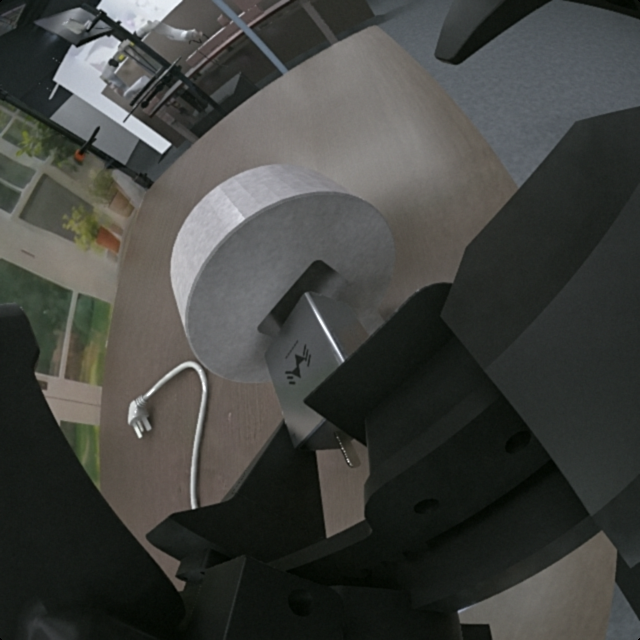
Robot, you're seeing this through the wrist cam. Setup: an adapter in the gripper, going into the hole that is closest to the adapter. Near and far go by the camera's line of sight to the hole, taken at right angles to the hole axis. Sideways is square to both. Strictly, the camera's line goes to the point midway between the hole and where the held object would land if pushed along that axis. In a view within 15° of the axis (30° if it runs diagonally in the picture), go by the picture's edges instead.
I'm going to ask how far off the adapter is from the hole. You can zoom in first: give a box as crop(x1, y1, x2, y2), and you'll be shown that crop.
crop(210, 220, 520, 530)
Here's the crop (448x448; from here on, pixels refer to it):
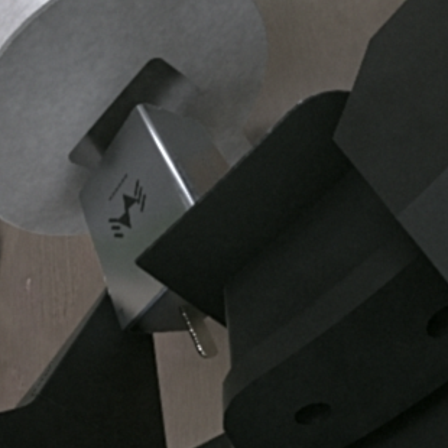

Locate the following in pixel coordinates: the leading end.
(138, 161)

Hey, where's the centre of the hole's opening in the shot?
(135, 123)

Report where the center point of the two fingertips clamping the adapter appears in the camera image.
(177, 246)

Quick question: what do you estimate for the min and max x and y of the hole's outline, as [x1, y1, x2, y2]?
[63, 53, 203, 179]

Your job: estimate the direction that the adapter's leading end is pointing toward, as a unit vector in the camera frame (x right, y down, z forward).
[-0.34, -0.63, 0.70]

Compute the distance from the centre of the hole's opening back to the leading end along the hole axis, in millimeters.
8.3

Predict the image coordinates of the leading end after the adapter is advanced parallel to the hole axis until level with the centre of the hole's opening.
(127, 145)

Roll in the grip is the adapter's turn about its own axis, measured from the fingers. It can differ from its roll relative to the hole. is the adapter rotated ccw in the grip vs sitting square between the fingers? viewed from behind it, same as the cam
yes

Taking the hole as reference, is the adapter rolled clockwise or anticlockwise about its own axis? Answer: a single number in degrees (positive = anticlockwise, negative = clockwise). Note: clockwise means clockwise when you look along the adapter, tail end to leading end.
12.9

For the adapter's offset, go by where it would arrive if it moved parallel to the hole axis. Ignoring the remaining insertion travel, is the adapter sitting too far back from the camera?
Yes.

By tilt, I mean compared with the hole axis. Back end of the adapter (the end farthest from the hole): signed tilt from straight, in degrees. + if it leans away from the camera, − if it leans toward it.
-8.6°

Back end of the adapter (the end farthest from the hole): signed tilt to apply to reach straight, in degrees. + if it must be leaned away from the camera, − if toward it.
8.6°

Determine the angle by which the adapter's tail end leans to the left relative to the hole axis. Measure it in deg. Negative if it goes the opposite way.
7.3

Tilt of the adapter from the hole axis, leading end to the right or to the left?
right

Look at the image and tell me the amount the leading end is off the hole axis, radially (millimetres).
9.4
